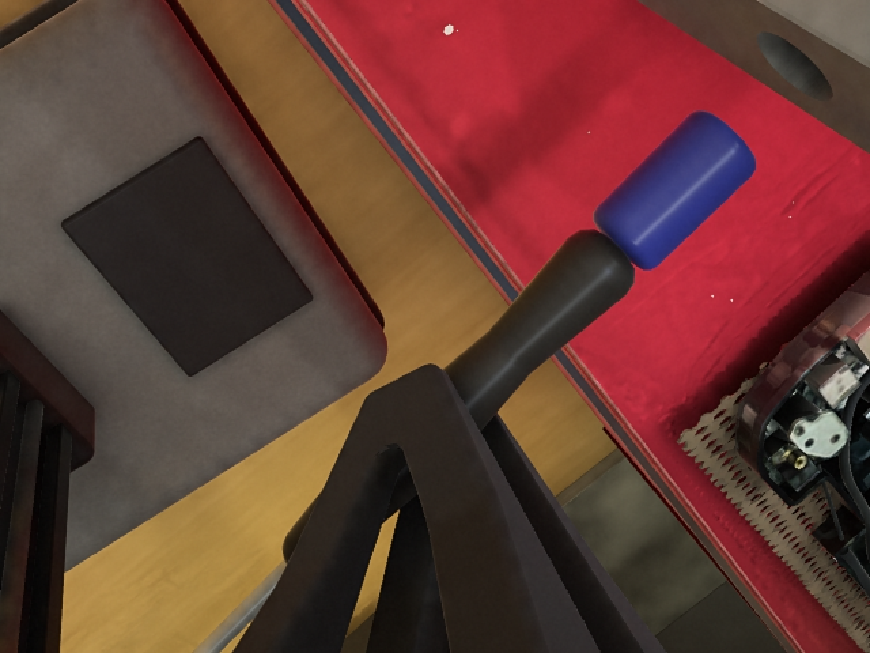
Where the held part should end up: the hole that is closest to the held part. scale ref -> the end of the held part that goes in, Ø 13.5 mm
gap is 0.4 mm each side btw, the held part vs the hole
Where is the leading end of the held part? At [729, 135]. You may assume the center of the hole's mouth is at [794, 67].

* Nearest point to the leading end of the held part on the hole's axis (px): [732, 130]
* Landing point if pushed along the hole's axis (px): [789, 73]
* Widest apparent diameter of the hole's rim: 98 px
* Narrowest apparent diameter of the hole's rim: 32 px
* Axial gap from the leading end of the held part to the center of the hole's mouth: 12.6 mm
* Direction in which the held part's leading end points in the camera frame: [0.69, -0.71, -0.14]
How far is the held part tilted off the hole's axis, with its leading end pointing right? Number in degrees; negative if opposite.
1
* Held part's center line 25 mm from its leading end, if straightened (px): [613, 254]
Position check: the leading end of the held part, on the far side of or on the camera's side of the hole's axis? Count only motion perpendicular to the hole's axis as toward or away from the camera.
Far side
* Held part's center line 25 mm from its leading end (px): [611, 252]
